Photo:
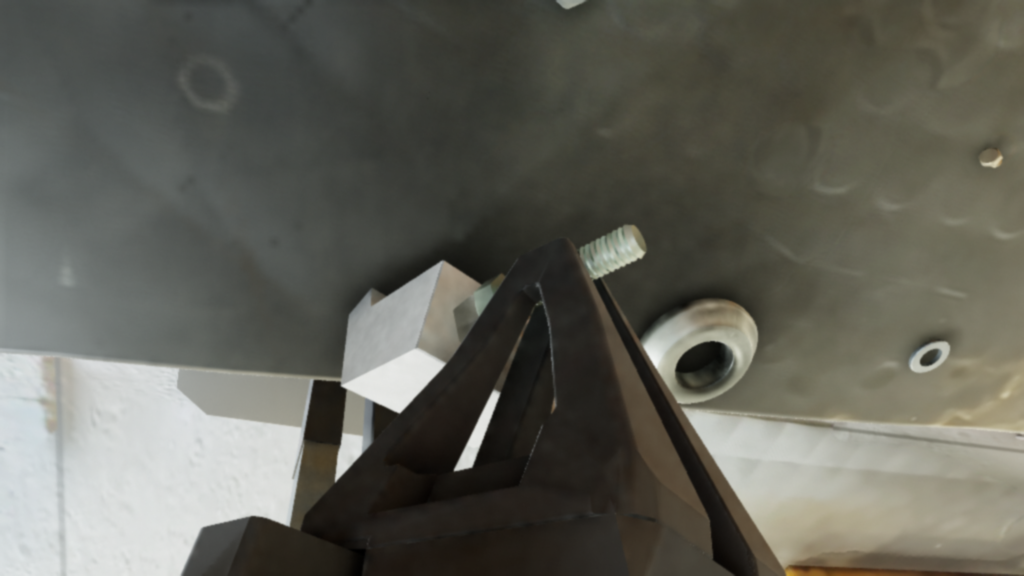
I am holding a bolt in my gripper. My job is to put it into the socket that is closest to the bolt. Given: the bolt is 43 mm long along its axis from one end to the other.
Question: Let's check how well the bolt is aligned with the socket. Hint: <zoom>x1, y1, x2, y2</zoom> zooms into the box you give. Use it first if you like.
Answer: <zoom>430, 170, 750, 490</zoom>
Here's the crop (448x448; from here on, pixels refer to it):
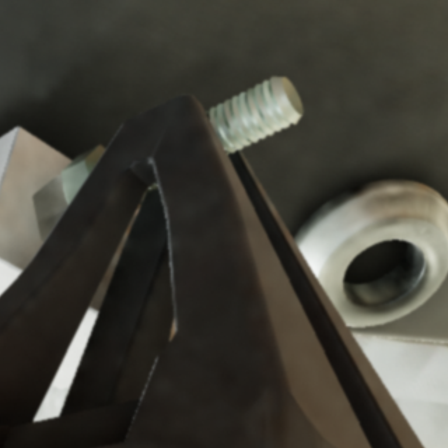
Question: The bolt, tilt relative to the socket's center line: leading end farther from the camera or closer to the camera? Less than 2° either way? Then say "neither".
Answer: closer
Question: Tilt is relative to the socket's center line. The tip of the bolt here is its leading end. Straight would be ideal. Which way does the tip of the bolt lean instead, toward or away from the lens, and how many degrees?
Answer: Toward the lens, 14°
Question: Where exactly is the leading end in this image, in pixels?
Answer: [85, 197]
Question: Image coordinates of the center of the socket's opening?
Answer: [67, 217]
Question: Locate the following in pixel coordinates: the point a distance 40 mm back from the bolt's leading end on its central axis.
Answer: [276, 104]
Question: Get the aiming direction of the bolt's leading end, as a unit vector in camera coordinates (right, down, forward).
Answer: [-0.79, 0.40, 0.47]
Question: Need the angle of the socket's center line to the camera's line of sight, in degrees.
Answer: 43°
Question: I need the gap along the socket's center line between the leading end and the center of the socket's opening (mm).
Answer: 6.6 mm
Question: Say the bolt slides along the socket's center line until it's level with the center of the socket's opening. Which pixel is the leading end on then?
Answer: [63, 208]
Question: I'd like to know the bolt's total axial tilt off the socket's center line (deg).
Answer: 14°
